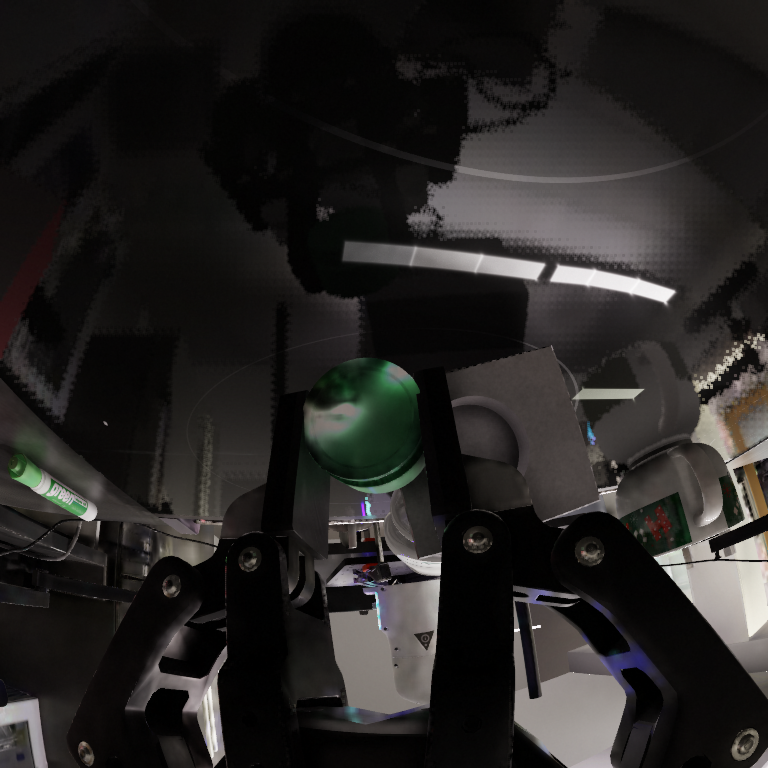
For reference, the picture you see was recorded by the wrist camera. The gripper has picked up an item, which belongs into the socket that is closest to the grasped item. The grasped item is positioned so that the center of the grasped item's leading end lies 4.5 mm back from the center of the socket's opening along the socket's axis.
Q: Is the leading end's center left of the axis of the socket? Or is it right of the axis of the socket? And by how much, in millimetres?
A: Left, 27.6 mm
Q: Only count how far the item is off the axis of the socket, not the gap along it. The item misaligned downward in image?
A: No
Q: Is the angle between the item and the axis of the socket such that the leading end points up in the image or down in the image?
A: Down
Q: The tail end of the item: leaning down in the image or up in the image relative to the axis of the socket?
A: Up
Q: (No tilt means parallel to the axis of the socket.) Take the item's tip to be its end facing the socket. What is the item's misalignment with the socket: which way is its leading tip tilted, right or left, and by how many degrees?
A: Right, 7 degrees
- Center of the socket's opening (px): (476, 450)
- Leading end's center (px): (377, 438)
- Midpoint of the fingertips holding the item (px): (369, 404)
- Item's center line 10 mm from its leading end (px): (369, 427)
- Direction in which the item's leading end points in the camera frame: [0.19, 0.38, 0.90]
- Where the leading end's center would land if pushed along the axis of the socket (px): (379, 440)
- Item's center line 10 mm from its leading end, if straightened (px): (374, 432)
